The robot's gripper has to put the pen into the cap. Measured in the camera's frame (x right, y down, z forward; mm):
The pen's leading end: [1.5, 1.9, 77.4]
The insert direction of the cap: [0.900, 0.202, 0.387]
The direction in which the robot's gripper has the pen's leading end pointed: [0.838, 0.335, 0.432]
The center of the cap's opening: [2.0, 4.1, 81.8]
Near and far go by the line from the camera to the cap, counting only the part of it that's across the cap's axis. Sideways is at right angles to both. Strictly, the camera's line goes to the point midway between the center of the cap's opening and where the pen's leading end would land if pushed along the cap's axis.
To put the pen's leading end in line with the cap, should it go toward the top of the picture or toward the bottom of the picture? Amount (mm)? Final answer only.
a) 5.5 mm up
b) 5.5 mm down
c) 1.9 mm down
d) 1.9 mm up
c
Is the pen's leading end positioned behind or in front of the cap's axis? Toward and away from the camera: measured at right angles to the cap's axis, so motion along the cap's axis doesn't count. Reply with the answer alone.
in front
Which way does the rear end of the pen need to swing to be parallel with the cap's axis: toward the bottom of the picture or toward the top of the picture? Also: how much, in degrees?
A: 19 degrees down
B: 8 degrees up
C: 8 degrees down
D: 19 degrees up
C
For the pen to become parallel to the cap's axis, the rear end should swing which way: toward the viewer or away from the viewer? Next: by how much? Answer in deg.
away, 3 degrees
